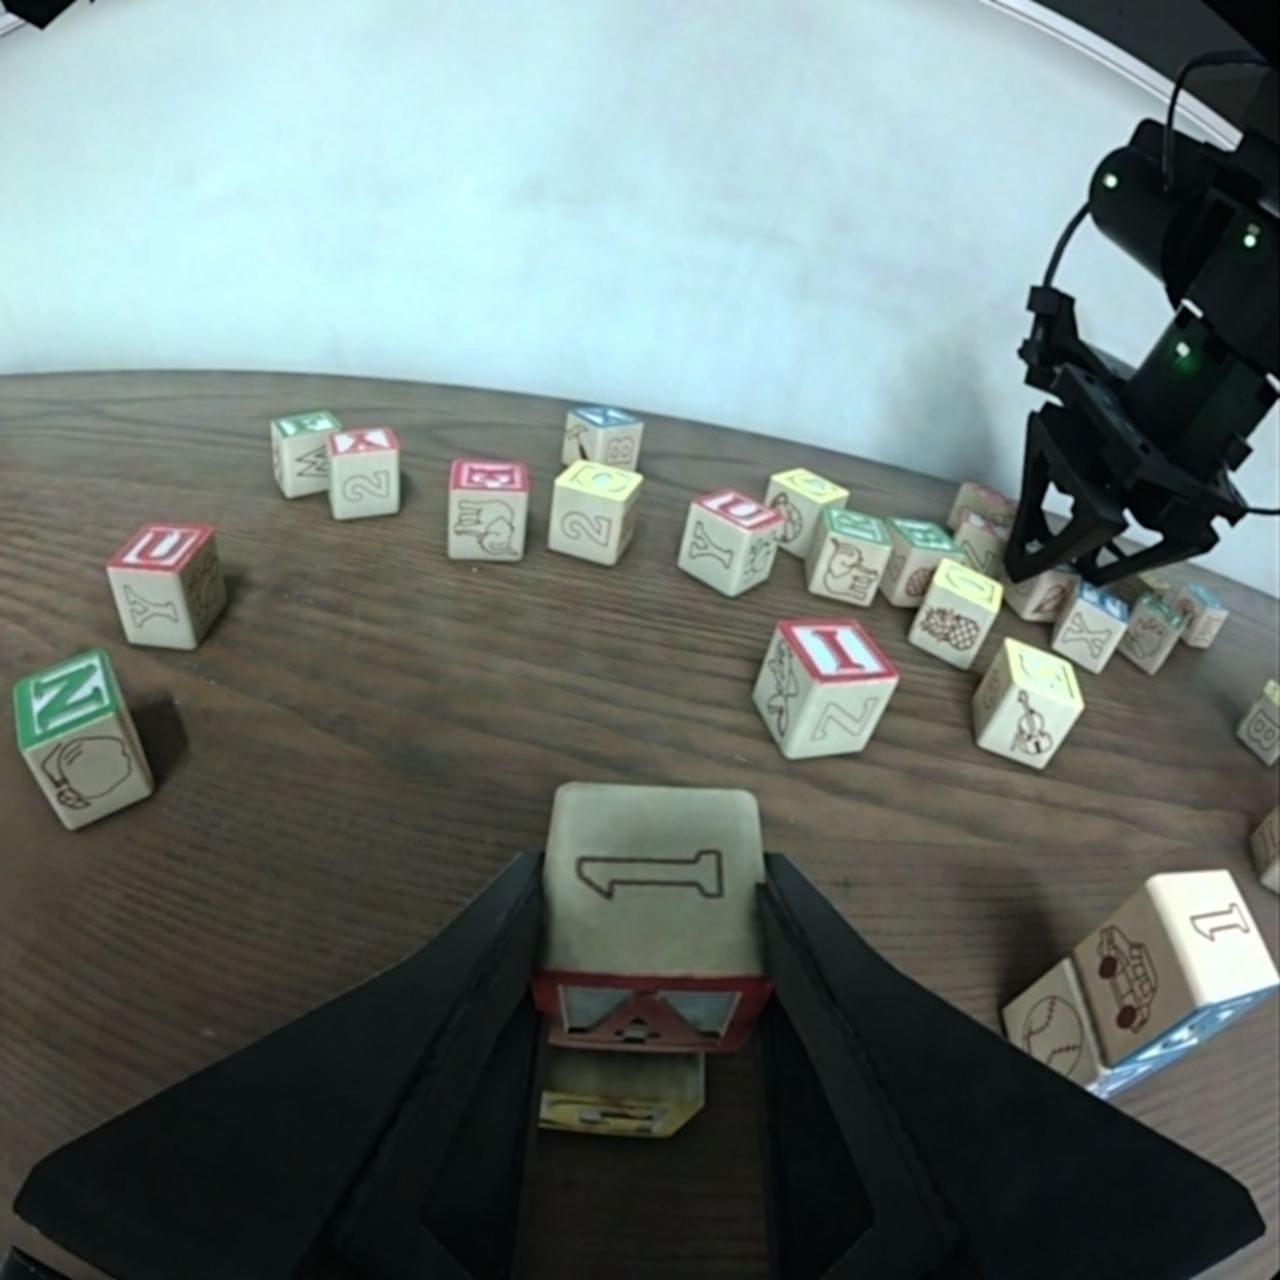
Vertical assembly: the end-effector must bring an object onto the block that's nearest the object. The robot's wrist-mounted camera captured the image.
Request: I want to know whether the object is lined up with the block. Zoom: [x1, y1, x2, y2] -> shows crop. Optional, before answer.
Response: [450, 750, 830, 1130]
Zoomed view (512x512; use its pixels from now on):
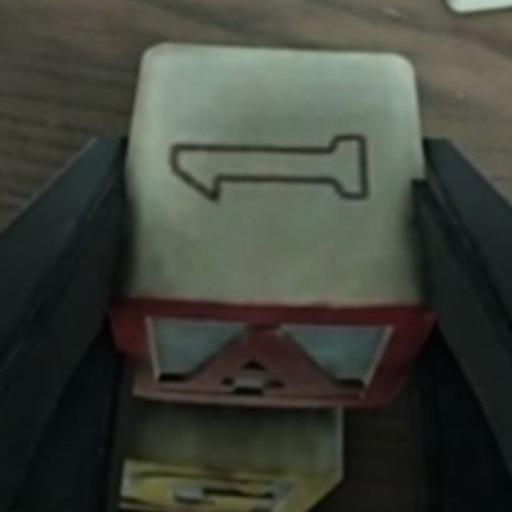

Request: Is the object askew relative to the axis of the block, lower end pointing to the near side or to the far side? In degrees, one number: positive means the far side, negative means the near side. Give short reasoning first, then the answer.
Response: Lower end at [263, 293]
30 mm back along its center line: [277, 165]
If it were straight, that would be at [317, 163]
The difference has a component of 13.8 px to the near side
At about 8.29 px/mm, that's 13.8 / 8.29 = 1.7 mm
Its top leans asin(1.7 / 30) = 3° that way, so its lower end points to the far side
Answer: 3

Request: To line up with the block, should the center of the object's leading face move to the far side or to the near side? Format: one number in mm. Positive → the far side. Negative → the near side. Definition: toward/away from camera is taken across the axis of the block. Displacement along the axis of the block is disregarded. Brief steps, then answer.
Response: Lower end at [263, 293], block at [224, 354]
Gap along the axis ≈ 4.1 mm
Pushed straight on, it lands at [258, 306]
Its miss has a component of 56.4 px to the far side
Scale that way ≈ 7.06 px/mm
Offset = 56.4 / 7.06 = 8.0 mm
Answer: -8.0

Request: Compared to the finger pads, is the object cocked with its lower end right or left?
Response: Left

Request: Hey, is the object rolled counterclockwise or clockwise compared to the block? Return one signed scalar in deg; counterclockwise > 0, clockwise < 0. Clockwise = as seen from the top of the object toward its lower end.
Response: 0

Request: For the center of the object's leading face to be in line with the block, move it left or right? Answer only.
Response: Left

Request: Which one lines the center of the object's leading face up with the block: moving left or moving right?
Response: Left

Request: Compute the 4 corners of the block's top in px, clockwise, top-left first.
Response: [120, 233], [339, 259], [342, 478], [89, 455]

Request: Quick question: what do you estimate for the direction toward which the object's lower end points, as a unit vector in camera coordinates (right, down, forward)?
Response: [-0.04, 0.80, 0.60]

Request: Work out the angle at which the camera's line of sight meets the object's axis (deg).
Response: 25
